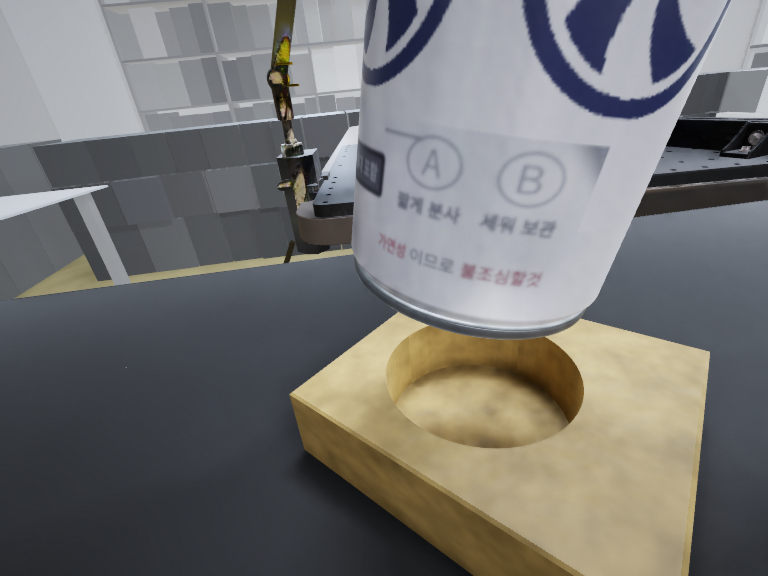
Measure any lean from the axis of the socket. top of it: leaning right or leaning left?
right
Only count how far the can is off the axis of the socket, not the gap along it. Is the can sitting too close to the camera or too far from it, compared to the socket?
Too close
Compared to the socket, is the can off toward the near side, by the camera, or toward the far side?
Toward the near side, 9.2 mm.
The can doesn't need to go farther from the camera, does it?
Yes, it does.
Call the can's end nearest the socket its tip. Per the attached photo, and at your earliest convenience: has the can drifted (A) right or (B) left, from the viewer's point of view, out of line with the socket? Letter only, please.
B
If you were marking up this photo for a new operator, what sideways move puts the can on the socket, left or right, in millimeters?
Right, 4.3 mm
